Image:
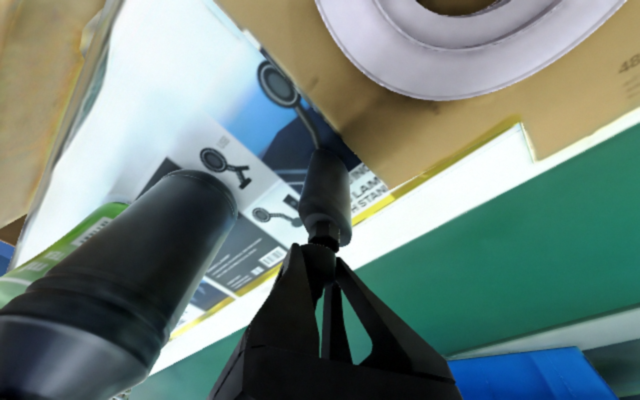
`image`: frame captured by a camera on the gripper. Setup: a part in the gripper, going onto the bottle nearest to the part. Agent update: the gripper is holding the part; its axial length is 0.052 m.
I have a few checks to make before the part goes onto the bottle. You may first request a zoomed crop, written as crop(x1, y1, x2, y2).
crop(260, 200, 360, 300)
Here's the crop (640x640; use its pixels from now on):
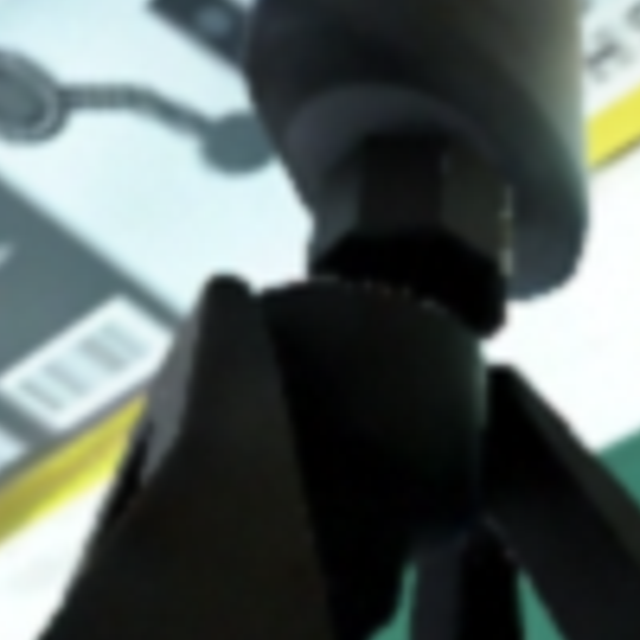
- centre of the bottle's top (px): [406, 297]
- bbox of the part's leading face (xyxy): [211, 277, 486, 413]
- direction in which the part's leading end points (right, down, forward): [0.10, -0.75, 0.65]
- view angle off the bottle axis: 46 deg
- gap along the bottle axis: 8.4 mm
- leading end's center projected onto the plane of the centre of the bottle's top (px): [357, 285]
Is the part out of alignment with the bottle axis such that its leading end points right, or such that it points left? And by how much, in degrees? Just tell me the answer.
0 deg
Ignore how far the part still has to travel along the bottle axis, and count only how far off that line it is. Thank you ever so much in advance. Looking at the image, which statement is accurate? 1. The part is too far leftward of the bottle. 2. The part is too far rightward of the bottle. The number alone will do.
1
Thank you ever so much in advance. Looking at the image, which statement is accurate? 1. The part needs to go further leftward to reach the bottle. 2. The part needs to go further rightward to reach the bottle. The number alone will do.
2
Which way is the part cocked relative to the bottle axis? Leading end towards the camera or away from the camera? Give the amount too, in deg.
14 deg towards
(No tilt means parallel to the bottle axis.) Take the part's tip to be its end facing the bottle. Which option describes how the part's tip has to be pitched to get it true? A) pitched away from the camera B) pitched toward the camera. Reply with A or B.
A
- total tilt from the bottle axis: 14 deg
